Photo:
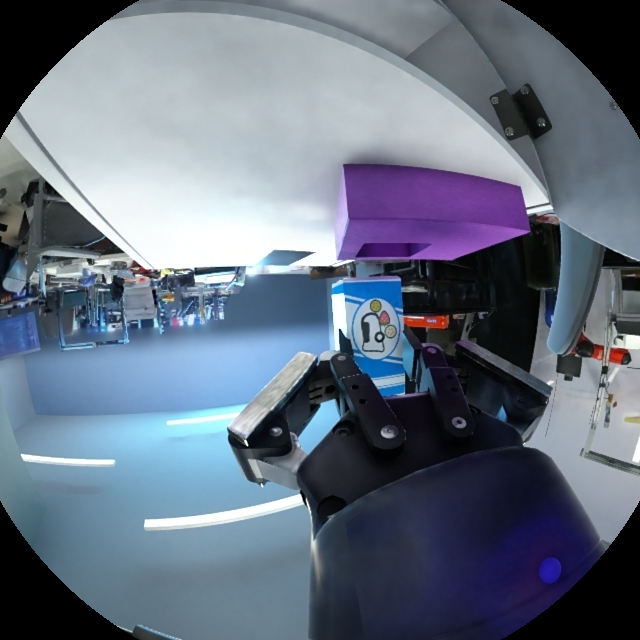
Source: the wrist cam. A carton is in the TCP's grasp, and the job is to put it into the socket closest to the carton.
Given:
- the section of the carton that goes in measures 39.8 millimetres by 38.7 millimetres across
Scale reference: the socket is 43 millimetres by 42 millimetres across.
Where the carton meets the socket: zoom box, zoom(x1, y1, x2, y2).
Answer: zoom(250, 170, 490, 410)
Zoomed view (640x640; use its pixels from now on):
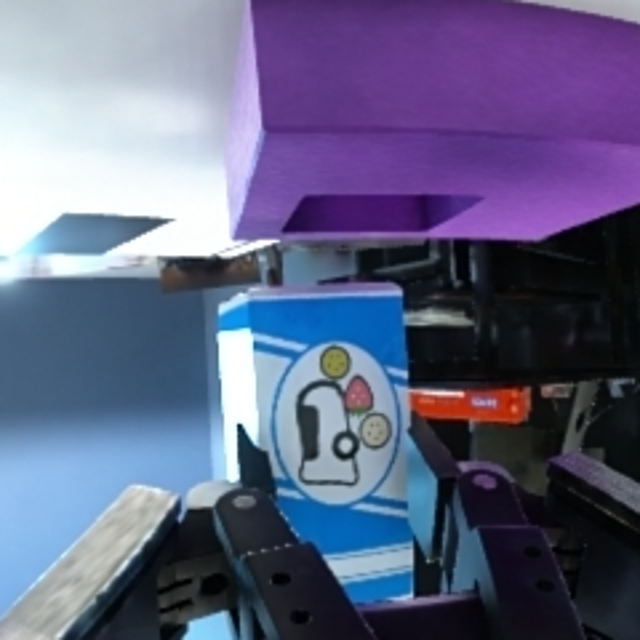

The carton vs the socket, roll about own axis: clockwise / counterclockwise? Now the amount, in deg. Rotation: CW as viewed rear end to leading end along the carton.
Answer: Clockwise, 8.5 deg

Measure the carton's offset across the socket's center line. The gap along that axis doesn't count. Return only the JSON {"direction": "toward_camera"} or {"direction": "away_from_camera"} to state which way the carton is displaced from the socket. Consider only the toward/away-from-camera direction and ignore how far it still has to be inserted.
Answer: {"direction": "away_from_camera"}

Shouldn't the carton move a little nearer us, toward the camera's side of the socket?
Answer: Yes

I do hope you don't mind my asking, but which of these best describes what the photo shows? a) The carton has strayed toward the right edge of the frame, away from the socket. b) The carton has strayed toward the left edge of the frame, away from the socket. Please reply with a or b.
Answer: b

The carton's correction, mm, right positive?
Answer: 19.4 mm

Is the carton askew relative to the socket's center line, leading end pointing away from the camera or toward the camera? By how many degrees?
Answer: Toward, 0.8 deg

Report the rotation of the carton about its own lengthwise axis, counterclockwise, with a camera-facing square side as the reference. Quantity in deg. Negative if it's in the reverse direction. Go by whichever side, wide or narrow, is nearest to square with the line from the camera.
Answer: -18.2

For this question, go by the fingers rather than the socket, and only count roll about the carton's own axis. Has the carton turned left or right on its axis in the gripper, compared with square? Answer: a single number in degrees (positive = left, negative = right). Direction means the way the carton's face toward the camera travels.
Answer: -9.4
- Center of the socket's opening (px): (375, 215)
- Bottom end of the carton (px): (303, 292)
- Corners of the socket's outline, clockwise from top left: (304, 194), (491, 196), (427, 232), (278, 234)
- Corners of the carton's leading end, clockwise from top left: (217, 303), (248, 287), (402, 281), (344, 296)
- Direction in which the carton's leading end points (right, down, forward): [-0.08, -1.00, -0.06]
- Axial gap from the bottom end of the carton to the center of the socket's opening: 16.6 mm
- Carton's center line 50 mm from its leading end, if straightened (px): (311, 486)
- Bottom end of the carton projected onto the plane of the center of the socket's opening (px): (299, 228)
